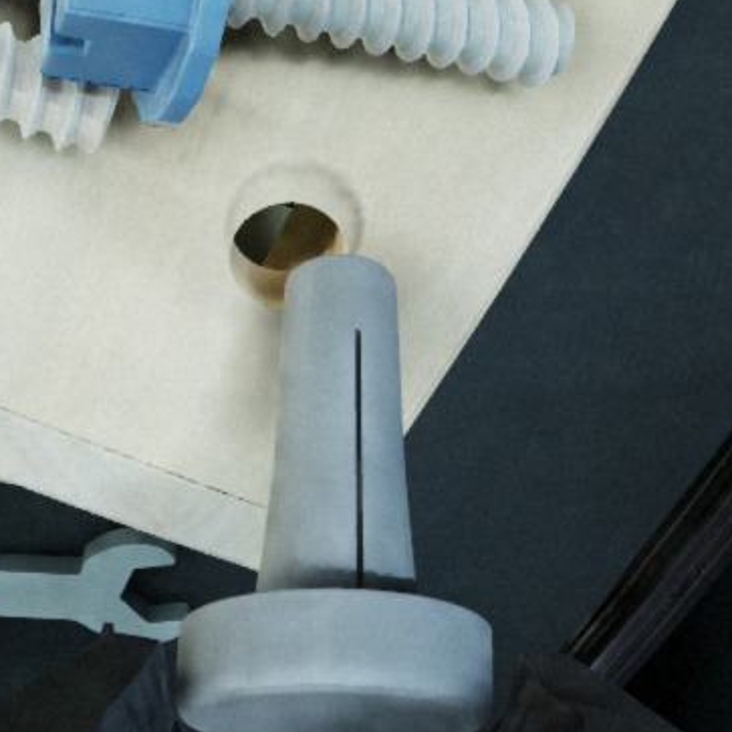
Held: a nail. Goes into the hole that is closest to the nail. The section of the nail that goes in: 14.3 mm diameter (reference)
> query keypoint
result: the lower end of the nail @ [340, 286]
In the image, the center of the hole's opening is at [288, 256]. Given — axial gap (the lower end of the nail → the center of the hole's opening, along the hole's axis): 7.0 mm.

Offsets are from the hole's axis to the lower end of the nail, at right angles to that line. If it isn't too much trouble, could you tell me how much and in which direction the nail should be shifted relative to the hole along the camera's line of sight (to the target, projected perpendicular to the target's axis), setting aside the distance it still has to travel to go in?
1.9 mm toward the camera
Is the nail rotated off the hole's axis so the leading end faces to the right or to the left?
right
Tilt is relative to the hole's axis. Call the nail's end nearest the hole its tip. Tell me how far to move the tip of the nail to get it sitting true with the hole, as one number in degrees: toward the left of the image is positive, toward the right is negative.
9°
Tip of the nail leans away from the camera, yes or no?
No
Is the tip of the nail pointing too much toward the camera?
Yes
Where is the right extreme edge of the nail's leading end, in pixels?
[396, 283]
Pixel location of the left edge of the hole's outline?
[230, 267]
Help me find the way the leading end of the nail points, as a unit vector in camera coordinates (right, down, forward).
[0.06, -0.82, 0.57]
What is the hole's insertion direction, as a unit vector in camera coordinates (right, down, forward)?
[-0.01, -0.47, 0.88]
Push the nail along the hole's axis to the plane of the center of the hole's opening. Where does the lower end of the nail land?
[335, 262]
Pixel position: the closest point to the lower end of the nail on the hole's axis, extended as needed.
[291, 281]
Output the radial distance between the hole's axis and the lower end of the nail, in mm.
6.3 mm
